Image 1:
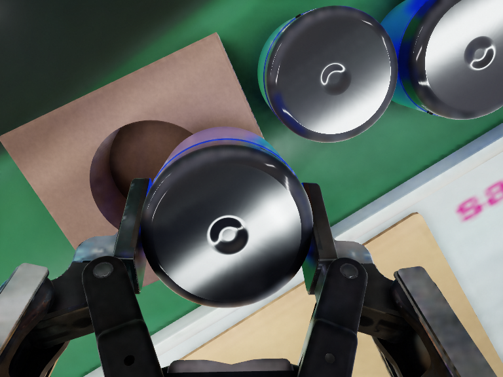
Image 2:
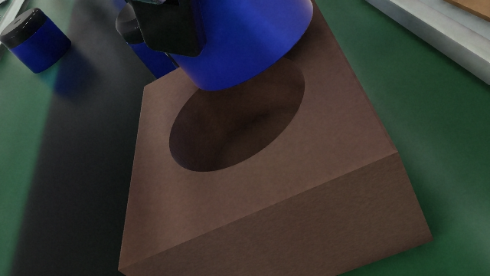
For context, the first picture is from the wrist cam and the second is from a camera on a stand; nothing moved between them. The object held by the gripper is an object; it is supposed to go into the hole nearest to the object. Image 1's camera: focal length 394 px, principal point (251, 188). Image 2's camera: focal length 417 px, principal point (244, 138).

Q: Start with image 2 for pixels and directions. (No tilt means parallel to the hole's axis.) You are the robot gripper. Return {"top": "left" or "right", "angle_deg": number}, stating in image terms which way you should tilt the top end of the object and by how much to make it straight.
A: {"top": "right", "angle_deg": 2}

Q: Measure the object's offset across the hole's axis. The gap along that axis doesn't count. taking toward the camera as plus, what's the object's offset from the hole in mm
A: -25.0 mm

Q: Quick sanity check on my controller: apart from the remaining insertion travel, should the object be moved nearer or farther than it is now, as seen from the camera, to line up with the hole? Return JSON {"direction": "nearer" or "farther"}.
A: {"direction": "nearer"}

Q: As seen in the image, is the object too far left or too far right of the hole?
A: Too far right

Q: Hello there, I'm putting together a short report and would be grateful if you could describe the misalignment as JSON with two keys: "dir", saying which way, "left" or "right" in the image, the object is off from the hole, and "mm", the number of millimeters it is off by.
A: {"dir": "right", "mm": 20.7}

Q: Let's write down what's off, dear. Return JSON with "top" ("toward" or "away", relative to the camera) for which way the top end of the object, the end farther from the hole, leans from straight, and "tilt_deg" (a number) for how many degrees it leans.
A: {"top": "away", "tilt_deg": 4}

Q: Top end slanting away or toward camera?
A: away

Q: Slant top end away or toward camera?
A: toward
